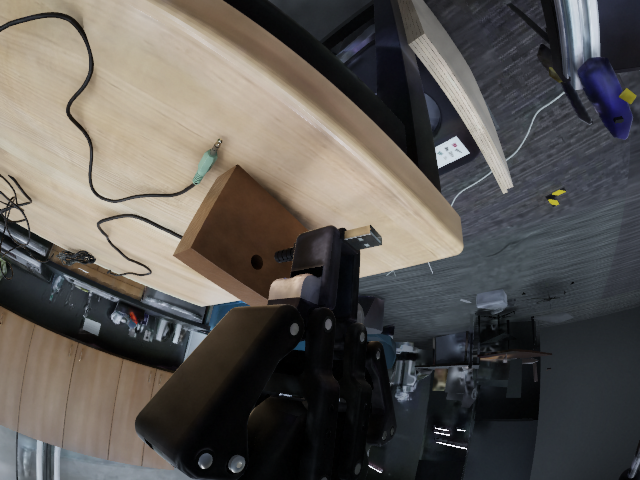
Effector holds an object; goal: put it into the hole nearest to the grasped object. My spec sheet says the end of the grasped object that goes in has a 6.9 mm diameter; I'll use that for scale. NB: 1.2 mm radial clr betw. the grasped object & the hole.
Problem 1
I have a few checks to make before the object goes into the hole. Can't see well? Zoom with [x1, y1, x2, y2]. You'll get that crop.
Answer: [230, 210, 330, 310]
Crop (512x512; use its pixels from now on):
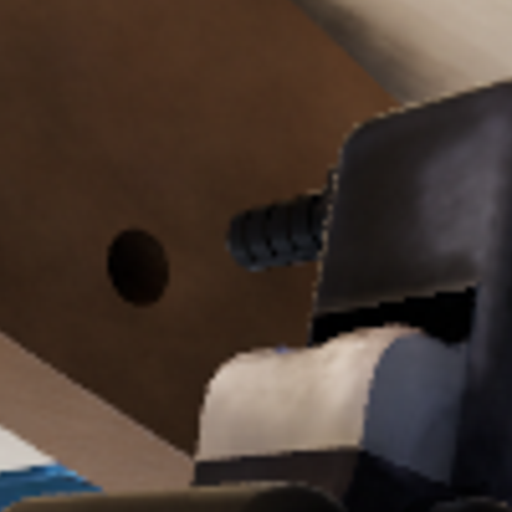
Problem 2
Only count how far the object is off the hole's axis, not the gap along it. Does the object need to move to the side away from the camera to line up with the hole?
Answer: Yes
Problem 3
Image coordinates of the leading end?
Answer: (245, 241)
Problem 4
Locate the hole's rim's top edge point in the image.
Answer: (130, 228)
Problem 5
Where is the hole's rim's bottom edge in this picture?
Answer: (147, 306)
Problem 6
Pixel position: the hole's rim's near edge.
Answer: (108, 273)
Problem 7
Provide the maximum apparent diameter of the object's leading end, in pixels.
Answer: 61
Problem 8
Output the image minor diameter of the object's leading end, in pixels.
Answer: 40
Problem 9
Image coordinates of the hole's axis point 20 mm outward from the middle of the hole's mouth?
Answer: (256, 241)
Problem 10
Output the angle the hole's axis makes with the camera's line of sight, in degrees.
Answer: 40
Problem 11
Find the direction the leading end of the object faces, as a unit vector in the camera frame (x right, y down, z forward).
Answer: [-0.82, 0.20, 0.54]
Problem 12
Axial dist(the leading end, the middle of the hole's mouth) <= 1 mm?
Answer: No
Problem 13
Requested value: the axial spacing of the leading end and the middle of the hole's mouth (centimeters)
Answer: 2.15
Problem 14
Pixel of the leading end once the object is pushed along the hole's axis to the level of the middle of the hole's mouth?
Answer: (119, 269)
